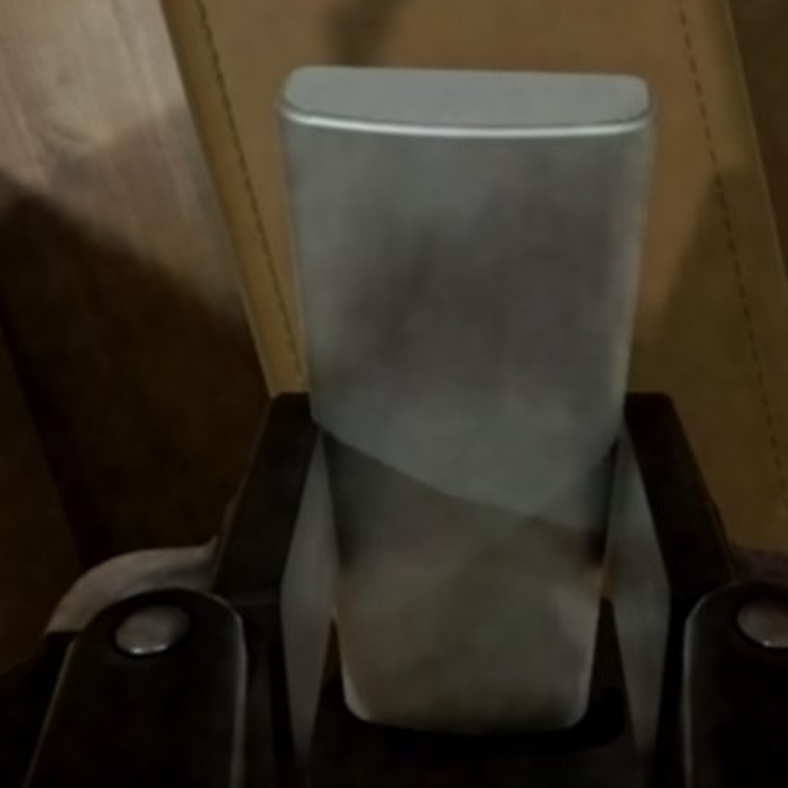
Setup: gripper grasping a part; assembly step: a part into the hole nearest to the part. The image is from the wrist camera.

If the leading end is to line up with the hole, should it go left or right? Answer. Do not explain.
Right

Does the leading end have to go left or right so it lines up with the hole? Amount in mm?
4.5 mm right

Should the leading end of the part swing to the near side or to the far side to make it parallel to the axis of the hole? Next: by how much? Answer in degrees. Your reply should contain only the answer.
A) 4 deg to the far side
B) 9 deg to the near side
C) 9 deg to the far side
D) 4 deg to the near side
B

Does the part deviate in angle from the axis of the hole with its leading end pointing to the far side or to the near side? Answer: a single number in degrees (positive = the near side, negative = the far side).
-9

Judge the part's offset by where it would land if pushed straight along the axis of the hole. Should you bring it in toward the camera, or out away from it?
In toward the camera
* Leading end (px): (466, 702)
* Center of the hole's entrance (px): (502, 721)
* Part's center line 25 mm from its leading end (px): (466, 585)
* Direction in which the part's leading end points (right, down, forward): [-0.01, 0.80, 0.60]
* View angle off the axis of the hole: 39 deg
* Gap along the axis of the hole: 3.7 mm
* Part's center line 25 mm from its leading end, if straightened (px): (447, 561)
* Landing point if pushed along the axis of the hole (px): (468, 721)
